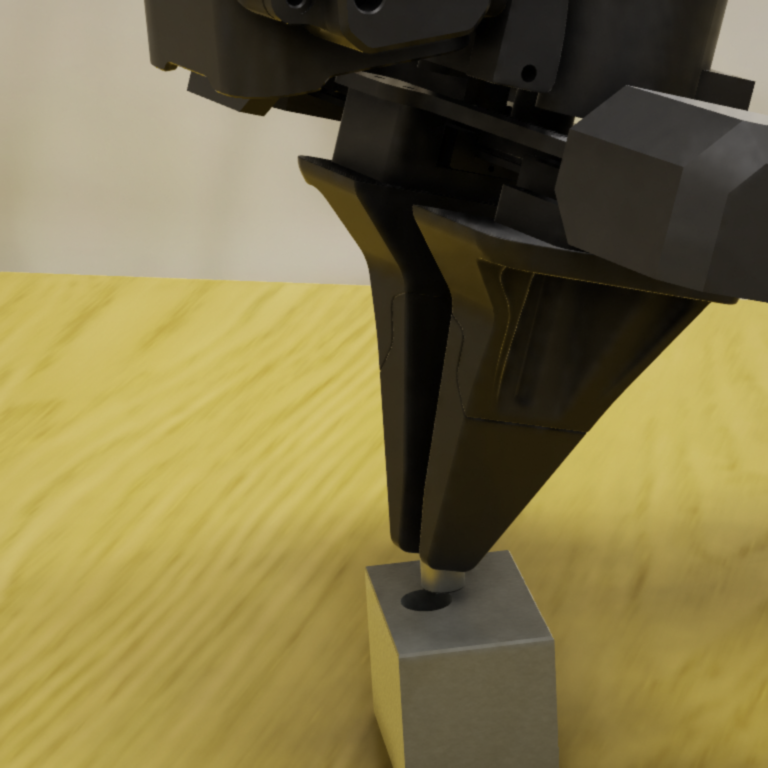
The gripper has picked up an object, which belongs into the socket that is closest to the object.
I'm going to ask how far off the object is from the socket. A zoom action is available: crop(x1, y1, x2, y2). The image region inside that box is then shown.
crop(360, 530, 520, 690)
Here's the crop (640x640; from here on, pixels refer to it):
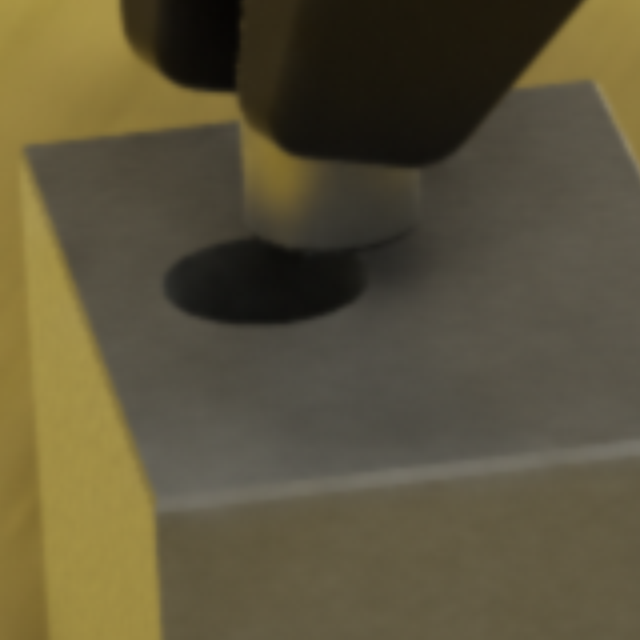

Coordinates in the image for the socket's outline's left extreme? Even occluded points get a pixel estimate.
(161, 286)

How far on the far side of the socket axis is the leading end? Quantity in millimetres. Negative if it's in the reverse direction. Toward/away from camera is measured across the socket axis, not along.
4.0

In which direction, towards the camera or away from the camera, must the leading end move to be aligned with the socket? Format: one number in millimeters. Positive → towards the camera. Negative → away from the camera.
4.0

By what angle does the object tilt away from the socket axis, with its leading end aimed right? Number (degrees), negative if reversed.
0

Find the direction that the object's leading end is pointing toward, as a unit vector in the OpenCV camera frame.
[0.05, 0.95, 0.32]

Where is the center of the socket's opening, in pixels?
(266, 280)

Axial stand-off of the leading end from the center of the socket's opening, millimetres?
1.1 mm

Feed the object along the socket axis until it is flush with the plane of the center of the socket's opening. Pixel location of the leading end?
(334, 242)

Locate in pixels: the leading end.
(333, 222)

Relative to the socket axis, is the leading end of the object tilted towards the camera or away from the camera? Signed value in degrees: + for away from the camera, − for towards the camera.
-2

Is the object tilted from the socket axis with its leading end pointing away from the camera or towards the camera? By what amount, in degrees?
2° towards
